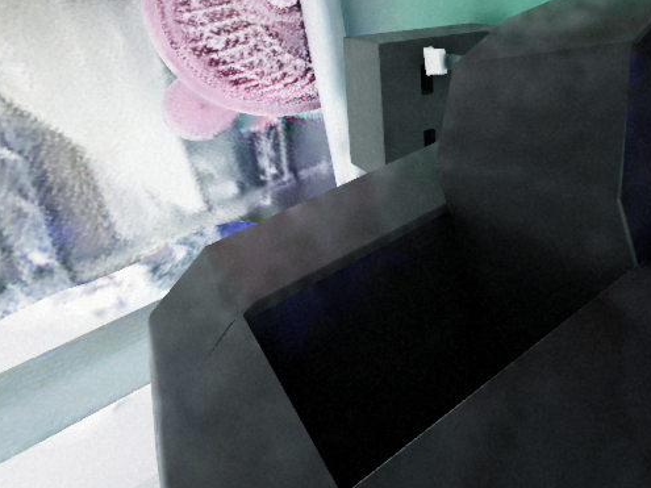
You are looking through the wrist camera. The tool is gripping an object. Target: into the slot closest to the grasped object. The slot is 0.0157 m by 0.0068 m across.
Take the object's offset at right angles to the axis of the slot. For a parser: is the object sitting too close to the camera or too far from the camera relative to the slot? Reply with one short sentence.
It is too close to the camera.
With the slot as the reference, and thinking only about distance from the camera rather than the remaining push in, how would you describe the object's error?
Closer to the camera than the target
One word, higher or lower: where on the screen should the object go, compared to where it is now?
lower
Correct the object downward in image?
Yes
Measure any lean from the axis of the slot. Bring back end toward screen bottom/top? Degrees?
Toward screen bottom, 9.6°
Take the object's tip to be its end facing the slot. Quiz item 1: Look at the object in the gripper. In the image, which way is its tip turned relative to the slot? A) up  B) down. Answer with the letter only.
B
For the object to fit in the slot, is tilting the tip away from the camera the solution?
No
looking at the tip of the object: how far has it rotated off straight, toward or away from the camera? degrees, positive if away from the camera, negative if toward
+3.4°
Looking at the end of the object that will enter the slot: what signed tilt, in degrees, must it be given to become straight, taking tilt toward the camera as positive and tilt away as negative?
3.4°
